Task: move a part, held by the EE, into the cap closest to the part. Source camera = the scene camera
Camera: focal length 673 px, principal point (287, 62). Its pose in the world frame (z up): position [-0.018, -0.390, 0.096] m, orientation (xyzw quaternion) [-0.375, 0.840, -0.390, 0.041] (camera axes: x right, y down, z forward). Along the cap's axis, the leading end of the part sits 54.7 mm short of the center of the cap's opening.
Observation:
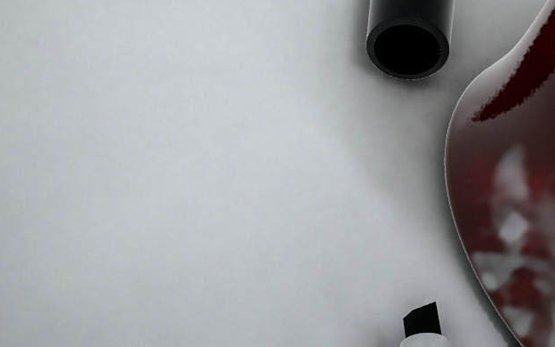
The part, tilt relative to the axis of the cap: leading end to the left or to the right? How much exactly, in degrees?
Left, 12°
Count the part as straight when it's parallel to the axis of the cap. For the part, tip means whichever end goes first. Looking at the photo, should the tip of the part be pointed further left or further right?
It should be pointed further right.
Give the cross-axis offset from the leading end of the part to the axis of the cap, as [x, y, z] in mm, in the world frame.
[4.5, 2.7, -3.1]
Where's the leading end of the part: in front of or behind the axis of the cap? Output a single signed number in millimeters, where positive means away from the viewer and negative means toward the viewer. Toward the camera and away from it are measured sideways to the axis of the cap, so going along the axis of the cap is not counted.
-1.4
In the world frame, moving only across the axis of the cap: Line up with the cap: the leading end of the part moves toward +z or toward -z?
-z
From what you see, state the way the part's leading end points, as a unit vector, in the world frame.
[0.68, -0.73, -0.04]
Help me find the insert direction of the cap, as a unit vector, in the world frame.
[0.51, -0.86, 0.00]
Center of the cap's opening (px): (406, 50)
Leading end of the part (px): (421, 303)
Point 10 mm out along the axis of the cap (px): (402, 84)
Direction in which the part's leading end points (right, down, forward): [-0.01, -0.69, 0.73]
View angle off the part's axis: 64°
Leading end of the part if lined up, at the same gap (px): (378, 302)
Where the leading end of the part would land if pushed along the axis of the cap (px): (437, 47)
